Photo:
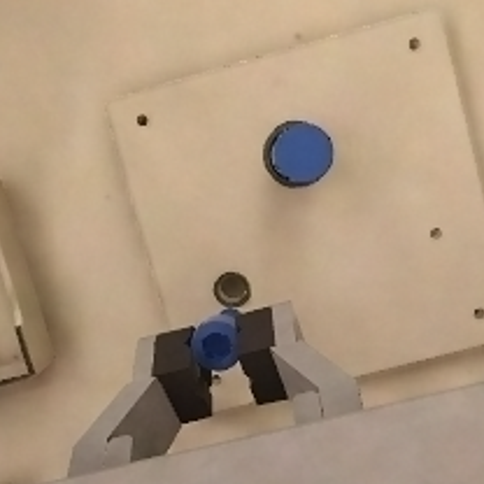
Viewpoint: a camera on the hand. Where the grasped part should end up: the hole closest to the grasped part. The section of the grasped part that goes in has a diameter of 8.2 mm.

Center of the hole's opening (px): (232, 289)
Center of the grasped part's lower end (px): (230, 321)
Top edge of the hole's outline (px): (232, 276)
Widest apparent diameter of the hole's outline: 27 px
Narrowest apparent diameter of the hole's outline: 26 px
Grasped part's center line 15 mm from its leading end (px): (223, 333)
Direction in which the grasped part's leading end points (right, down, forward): [0.11, -0.08, 0.99]
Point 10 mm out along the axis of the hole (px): (230, 295)

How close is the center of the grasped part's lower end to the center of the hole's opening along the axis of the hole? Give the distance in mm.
Hard to tell from nearly end-on: about 14 to 37 mm. A look from the side would help.
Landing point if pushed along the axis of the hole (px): (235, 299)
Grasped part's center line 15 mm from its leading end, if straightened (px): (227, 335)

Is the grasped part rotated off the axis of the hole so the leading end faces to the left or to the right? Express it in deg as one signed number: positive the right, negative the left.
+4

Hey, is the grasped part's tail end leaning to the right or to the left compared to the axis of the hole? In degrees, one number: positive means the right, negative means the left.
-4

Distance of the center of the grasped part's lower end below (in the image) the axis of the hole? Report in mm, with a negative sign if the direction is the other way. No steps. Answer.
+3.1

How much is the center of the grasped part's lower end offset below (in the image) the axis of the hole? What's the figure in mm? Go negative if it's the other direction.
+3.1
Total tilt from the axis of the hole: 5 degrees
